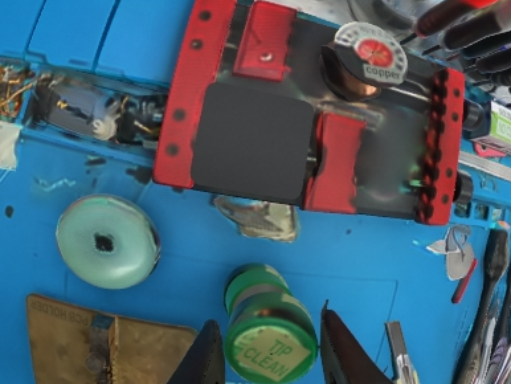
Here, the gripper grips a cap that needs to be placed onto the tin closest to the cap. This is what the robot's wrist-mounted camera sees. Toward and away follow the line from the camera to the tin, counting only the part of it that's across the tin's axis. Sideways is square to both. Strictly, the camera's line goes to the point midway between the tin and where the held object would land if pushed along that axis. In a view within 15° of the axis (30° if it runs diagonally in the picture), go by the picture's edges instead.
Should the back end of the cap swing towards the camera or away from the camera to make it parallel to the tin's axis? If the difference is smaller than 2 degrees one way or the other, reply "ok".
Away
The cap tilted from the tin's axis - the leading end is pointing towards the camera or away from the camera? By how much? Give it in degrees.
Away, 4 degrees
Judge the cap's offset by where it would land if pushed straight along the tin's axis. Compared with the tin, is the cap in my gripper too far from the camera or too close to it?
It's too far from the camera.
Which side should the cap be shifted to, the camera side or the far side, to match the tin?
The camera side, 2.7 mm.
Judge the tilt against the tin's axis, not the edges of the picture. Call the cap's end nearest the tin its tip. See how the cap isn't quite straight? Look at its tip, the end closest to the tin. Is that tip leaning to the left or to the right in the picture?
Right
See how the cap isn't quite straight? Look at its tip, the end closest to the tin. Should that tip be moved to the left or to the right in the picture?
Left
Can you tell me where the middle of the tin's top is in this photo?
[263, 311]
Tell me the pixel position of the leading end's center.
[270, 329]
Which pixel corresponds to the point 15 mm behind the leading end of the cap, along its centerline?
[271, 350]
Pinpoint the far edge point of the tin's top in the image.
[275, 337]
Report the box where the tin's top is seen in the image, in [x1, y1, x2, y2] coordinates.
[228, 280, 296, 341]
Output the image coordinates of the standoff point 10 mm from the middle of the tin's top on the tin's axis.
[268, 323]
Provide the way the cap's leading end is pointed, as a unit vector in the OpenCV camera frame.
[-0.06, 0.04, 1.00]
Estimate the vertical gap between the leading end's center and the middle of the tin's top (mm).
10.2 mm
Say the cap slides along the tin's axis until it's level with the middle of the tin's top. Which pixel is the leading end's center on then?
[265, 317]
